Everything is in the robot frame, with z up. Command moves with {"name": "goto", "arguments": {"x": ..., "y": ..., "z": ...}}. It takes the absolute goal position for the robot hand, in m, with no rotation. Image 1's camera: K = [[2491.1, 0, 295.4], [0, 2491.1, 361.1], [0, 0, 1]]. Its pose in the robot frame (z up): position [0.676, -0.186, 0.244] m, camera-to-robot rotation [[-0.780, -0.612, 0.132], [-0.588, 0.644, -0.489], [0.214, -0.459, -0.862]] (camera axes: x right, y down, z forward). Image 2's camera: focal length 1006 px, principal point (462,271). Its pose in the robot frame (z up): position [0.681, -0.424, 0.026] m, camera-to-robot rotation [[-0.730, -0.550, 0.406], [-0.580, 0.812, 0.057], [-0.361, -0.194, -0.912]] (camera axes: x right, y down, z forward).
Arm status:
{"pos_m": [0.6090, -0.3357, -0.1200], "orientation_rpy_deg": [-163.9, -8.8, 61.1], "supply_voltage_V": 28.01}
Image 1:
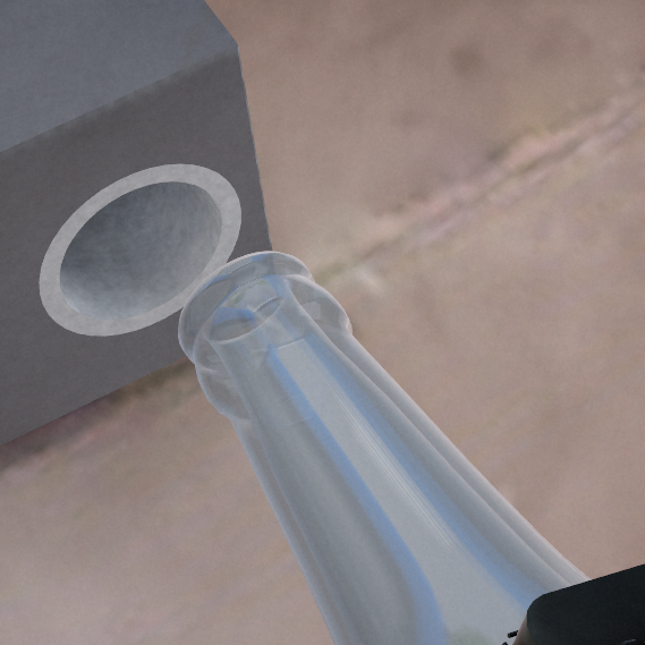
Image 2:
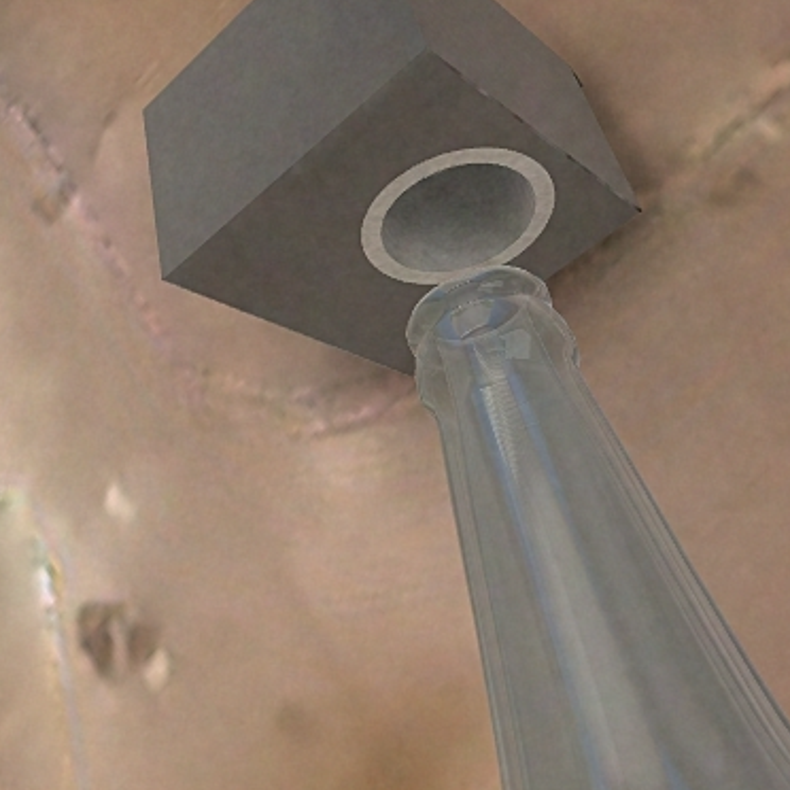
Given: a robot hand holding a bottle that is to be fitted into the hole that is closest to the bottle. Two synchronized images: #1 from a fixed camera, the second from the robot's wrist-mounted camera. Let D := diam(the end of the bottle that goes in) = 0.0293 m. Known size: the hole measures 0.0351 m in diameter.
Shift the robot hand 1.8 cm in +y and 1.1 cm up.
{"name": "goto", "arguments": {"x": 0.6090, "y": -0.3177, "z": -0.1090}}
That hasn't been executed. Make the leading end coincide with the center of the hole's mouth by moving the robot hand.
{"name": "goto", "arguments": {"x": 0.6349, "y": -0.3464, "z": -0.1473}}
